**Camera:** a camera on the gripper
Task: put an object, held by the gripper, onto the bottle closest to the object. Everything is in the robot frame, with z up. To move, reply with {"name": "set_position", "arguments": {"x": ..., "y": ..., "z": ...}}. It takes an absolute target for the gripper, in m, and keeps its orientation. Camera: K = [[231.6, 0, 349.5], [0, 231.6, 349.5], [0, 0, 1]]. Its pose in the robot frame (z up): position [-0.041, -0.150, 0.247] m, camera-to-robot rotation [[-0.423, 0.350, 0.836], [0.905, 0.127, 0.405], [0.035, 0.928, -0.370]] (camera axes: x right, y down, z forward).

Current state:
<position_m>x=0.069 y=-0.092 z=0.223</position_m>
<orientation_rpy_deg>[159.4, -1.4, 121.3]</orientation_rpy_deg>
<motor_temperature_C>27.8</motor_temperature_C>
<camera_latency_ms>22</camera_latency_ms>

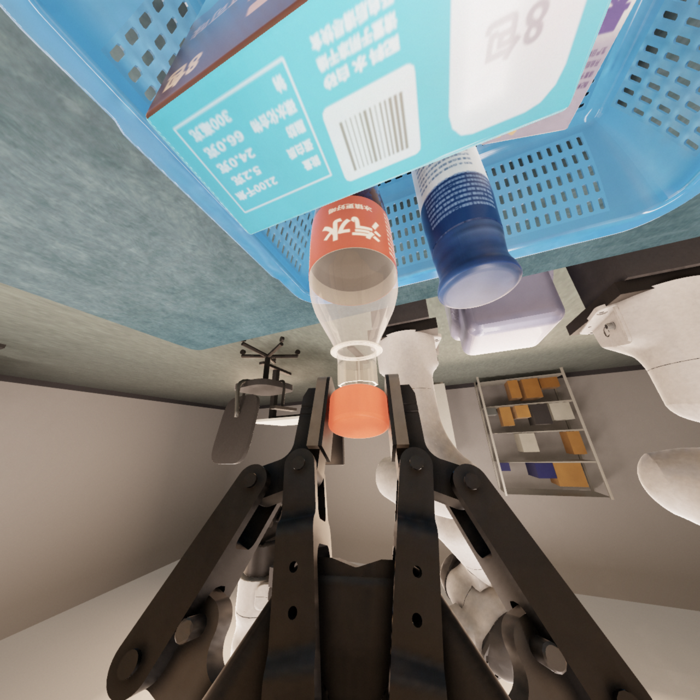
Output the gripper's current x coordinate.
0.069 m
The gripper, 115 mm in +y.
{"name": "set_position", "arguments": {"x": 0.069, "y": 0.023, "z": 0.223}}
